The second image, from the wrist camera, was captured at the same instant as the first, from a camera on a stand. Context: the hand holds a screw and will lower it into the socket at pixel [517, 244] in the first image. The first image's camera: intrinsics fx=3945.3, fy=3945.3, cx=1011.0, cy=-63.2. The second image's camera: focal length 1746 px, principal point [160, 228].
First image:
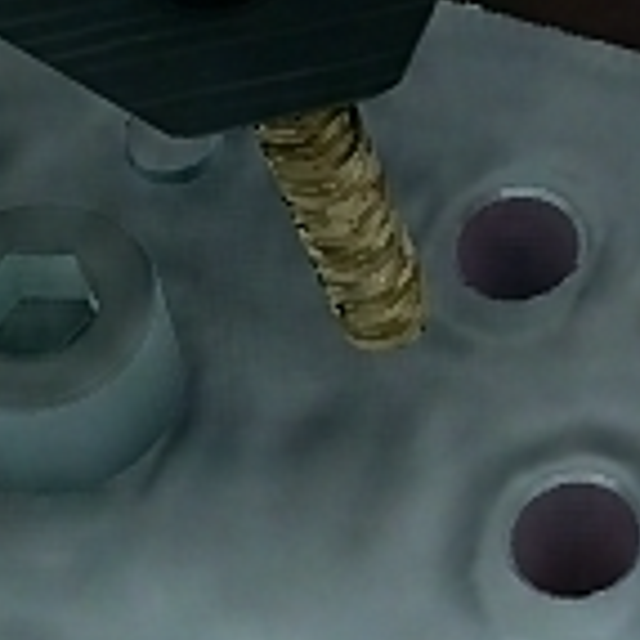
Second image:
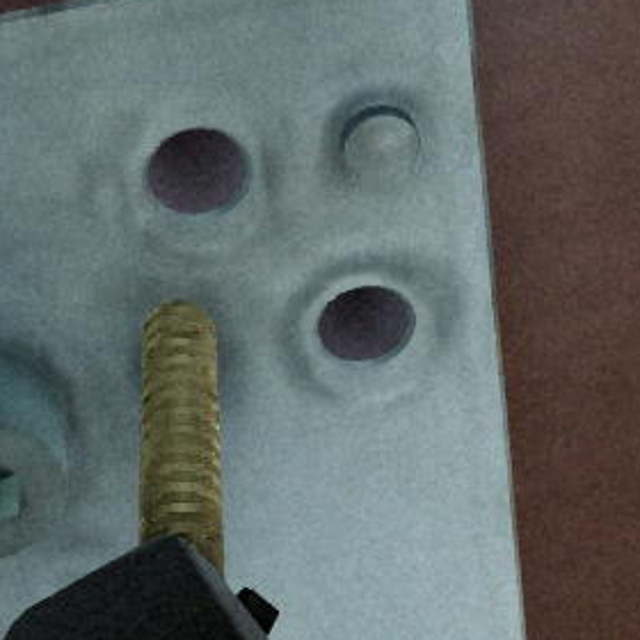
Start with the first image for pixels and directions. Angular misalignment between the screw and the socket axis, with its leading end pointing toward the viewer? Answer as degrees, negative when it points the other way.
+2

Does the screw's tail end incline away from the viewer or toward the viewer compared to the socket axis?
Away

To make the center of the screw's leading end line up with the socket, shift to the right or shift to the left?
Right

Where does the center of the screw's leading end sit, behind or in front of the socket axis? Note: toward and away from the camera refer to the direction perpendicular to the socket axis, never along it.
In front

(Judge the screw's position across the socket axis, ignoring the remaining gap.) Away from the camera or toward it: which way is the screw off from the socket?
toward
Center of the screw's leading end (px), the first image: [391, 323]
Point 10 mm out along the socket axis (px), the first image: [500, 137]
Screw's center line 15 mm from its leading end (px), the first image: [322, 156]
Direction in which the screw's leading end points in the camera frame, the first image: [0.10, 0.61, 0.79]
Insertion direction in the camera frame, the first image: [-0.01, 0.60, 0.80]
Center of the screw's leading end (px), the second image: [179, 319]
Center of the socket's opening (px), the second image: [197, 175]
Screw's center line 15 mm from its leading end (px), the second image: [181, 480]
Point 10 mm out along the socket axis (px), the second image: [217, 262]
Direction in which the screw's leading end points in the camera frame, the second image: [0.00, -0.59, 0.81]
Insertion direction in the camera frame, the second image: [-0.10, -0.55, 0.83]
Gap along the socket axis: 4 mm
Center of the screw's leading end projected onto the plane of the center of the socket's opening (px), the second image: [173, 288]
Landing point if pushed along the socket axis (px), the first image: [398, 360]
